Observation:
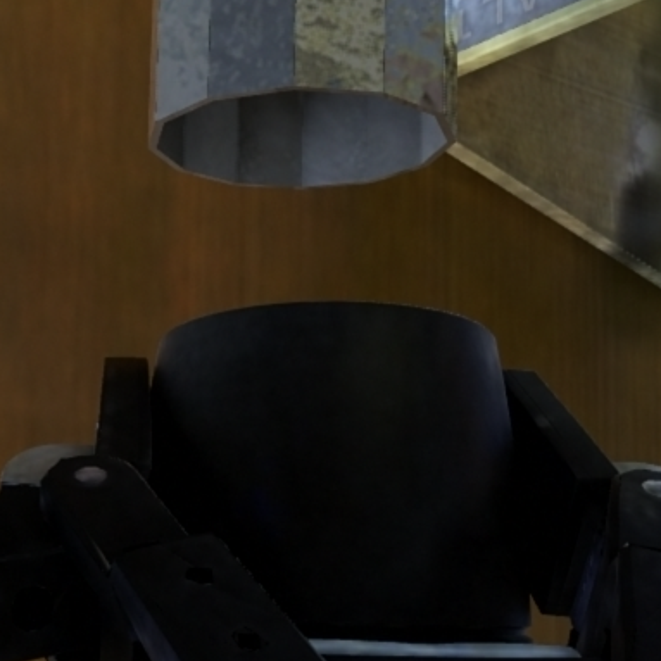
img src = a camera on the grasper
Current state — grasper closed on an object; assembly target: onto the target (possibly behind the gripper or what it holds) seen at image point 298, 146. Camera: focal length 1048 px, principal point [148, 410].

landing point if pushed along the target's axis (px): [325, 129]
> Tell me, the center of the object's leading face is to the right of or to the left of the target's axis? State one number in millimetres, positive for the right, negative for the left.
4.2
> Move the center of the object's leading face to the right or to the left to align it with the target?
left
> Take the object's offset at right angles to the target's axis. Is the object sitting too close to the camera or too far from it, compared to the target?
Too close
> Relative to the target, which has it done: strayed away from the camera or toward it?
toward
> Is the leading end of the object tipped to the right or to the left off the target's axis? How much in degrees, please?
left, 1°
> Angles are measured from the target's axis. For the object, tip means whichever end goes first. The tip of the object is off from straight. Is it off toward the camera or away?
away
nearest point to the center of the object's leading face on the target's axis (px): [295, 351]
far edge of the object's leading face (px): [320, 378]
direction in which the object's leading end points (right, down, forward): [0.02, -0.98, 0.17]
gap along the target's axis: 34.2 mm
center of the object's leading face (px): [322, 344]
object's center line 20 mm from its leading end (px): [323, 473]
